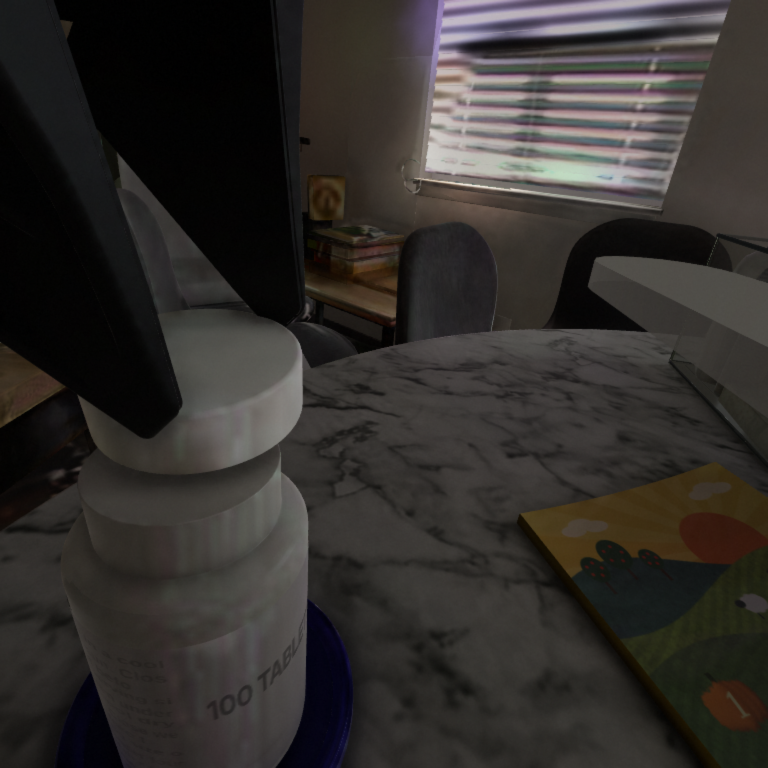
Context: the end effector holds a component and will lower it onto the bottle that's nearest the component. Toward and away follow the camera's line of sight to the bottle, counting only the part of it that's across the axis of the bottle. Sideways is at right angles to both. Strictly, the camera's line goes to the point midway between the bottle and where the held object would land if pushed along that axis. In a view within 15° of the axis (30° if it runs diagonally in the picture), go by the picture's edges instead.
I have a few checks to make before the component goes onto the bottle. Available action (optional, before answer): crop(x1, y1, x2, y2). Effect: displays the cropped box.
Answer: crop(0, 250, 450, 700)
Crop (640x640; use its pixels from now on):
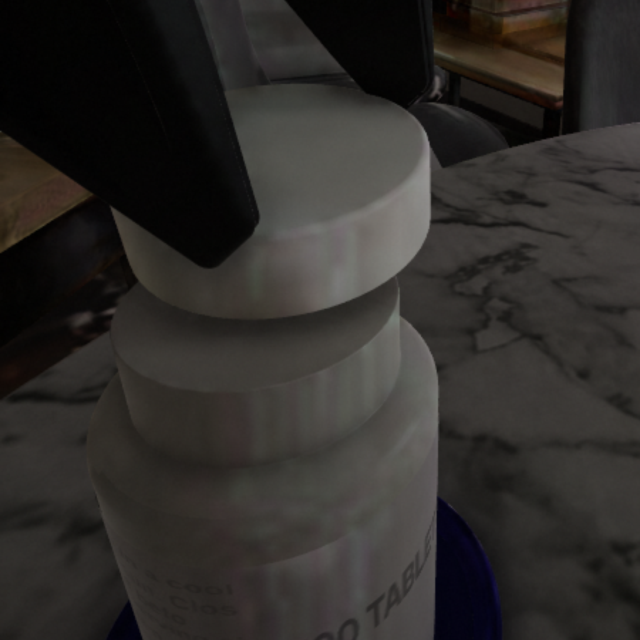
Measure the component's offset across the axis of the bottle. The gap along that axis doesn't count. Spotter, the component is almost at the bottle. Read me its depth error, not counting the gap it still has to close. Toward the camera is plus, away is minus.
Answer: -13 mm
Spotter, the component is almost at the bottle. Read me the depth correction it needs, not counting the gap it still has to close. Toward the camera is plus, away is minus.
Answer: +13 mm
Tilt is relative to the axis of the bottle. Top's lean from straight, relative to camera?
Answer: 6° toward the camera.
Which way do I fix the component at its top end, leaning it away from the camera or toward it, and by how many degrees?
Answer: Away from the camera, 6°
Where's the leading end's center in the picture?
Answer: [289, 221]
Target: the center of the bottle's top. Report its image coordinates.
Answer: [264, 296]
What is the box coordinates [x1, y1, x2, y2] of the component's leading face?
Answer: [130, 151, 429, 322]
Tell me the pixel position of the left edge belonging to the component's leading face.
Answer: [129, 249]
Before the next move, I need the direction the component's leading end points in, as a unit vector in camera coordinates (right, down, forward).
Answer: [-0.07, 0.82, 0.56]
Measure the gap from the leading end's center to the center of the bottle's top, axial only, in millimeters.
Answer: 5
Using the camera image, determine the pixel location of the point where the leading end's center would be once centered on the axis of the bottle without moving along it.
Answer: [259, 267]
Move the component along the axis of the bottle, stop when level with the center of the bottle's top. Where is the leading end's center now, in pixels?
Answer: [292, 249]
